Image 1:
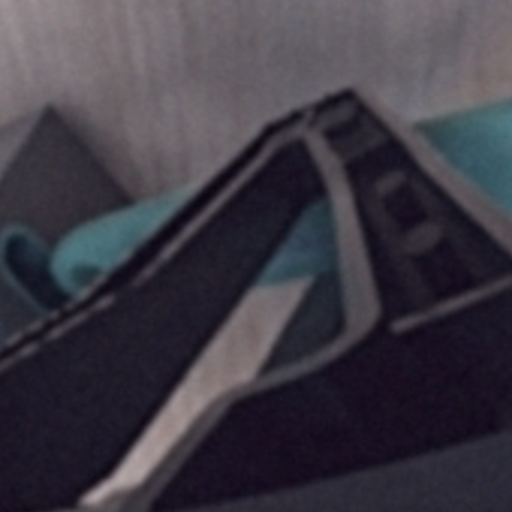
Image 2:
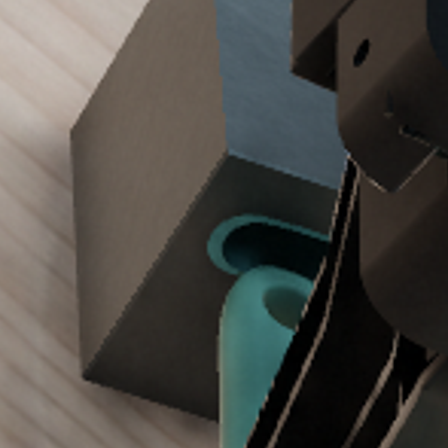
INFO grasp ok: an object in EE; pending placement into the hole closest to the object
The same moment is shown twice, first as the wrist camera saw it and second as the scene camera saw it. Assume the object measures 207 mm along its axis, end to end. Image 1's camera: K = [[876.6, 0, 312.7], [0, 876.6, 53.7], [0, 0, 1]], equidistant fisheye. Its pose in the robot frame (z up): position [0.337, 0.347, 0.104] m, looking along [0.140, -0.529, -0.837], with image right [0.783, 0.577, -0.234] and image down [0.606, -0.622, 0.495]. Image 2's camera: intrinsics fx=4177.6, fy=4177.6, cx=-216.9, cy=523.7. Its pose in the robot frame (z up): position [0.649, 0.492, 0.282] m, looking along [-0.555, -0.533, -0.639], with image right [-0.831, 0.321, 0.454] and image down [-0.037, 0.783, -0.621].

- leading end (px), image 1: (65, 278)
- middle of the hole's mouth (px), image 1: (45, 281)
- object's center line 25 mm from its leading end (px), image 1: (191, 246)
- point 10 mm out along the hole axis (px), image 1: (91, 268)
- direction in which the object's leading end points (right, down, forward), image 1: [-0.83, 0.32, 0.45]
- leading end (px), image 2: (278, 279)
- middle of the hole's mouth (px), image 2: (296, 261)
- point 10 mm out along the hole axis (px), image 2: (302, 321)
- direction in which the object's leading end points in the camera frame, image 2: [0.02, -0.69, 0.73]
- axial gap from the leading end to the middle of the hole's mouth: 2 mm
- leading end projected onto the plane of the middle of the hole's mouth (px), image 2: (276, 267)
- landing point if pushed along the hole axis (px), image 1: (56, 280)

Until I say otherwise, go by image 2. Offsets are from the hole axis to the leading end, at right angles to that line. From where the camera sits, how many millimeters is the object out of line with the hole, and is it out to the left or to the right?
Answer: 2 mm, to the left

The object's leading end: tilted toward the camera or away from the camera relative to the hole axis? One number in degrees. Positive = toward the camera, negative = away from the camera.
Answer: -2

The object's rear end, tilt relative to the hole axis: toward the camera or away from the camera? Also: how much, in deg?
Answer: 2° toward

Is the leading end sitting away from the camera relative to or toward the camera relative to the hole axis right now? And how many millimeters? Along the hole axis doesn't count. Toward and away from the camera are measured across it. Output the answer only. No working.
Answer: 1 mm away
